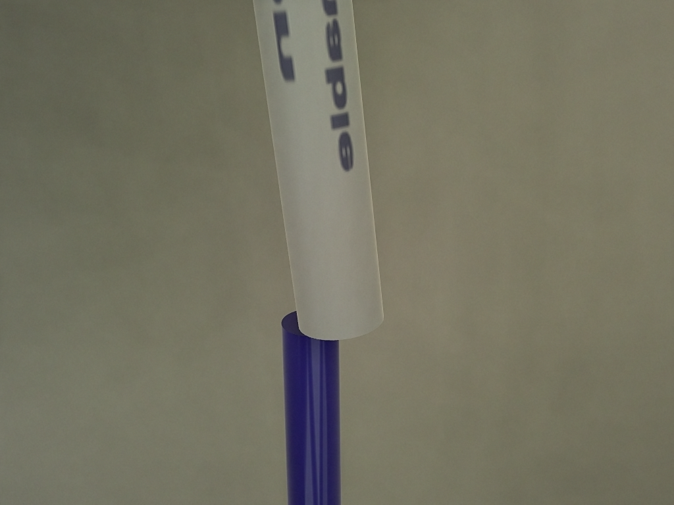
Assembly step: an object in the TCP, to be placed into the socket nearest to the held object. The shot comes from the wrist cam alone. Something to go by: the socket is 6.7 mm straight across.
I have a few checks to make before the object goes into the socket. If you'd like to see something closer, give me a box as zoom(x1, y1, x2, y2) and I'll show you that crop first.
zoom(130, 155, 480, 505)
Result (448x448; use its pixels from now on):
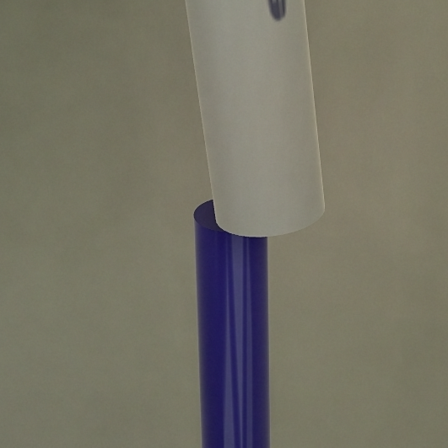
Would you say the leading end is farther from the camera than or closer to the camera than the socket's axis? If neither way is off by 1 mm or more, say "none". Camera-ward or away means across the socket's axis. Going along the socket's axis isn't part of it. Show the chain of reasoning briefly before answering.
Leading end at (230, 213), socket at (270, 212)
Gap along the axis ≈ 2.4 mm
Pushed straight in, it lands at (226, 186)
Its miss has a component of 30.9 px farther from the camera
Scale that way ≈ 5.16 px/mm
Offset = 30.9 / 5.16 = 6.0 mm
Answer: farther
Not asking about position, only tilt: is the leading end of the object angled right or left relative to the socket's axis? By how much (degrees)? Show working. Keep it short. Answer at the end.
Leading end at (230, 213)
20 mm back along its center line: (235, 412)
If it were straight, that would be at (258, 420)
The difference has a component of 22.8 px left
At about 11.34 px/mm, that's 22.8 / 11.34 = 2.0 mm
Its rear end leans asin(2.0 / 20) = 6° that way, so its leading end points right
Answer: right, 6°
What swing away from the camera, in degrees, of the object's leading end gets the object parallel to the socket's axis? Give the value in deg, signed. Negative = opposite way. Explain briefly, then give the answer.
Leading end at (230, 213)
20 mm back along its center line: (235, 412)
If it were straight, that would be at (258, 420)
The difference has a component of 9.3 px farther from the camera
At about 6.85 px/mm, that's 9.3 / 6.85 = 1.4 mm
Its rear end leans asin(1.4 / 20) = 4° that way, so its leading end points closer to the camera
Answer: 4
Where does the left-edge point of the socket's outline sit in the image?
(224, 218)
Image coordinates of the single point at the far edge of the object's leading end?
(229, 196)
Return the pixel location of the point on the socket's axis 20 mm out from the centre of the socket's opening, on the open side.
(297, 434)
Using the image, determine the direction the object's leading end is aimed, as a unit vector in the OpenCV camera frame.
[-0.01, -0.92, -0.39]
